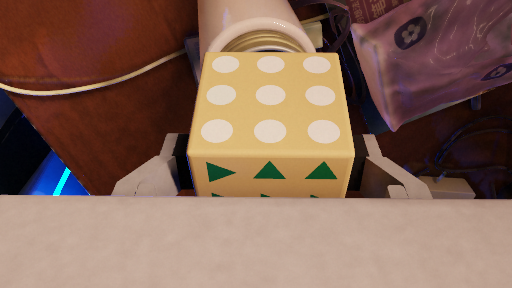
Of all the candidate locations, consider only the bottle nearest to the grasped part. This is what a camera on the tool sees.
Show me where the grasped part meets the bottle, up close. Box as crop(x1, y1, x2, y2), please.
crop(140, 10, 410, 280)
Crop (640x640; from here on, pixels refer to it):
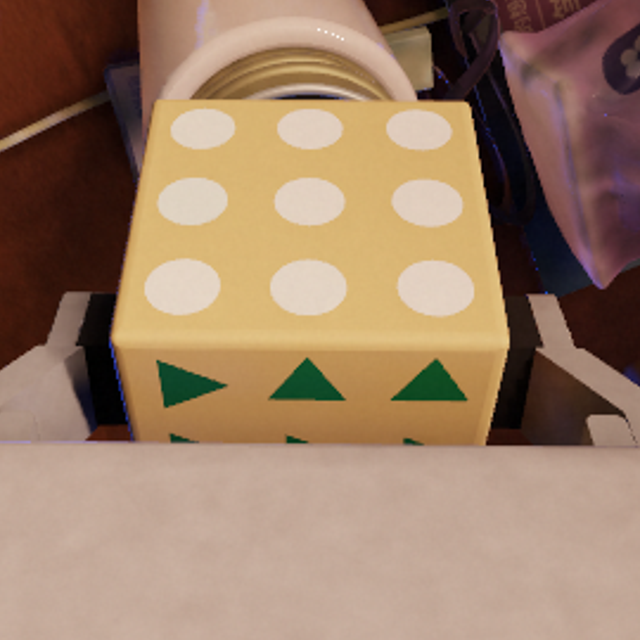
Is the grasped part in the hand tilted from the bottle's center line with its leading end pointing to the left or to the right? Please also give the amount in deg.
12° right
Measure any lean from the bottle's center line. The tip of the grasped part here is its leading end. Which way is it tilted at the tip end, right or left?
right
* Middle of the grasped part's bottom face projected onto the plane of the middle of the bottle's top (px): [300, 186]
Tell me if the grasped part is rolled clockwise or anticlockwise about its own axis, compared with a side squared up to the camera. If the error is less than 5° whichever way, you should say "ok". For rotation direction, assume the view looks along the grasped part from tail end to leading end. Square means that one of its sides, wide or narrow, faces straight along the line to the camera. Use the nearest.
ok
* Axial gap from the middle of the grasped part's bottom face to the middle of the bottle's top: 11.4 mm
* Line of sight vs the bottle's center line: 31°
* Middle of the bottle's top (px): [300, 204]
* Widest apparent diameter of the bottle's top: 252 px
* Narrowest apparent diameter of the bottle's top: 218 px
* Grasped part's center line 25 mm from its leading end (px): [307, 306]
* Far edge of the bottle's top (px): [329, 301]
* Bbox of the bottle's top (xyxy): [172, 86, 423, 306]
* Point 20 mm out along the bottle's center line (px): [315, 255]
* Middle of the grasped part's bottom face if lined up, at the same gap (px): [308, 232]
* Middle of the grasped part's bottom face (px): [308, 213]
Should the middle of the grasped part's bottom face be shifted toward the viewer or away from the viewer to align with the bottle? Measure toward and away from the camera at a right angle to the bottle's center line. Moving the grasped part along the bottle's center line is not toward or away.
Away
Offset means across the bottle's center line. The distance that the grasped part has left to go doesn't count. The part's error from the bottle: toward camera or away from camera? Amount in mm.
Toward camera, 4.3 mm.
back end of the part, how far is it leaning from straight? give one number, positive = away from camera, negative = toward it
+9°
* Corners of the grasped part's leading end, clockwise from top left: [151, 95], [470, 96], [435, 310], [180, 307]
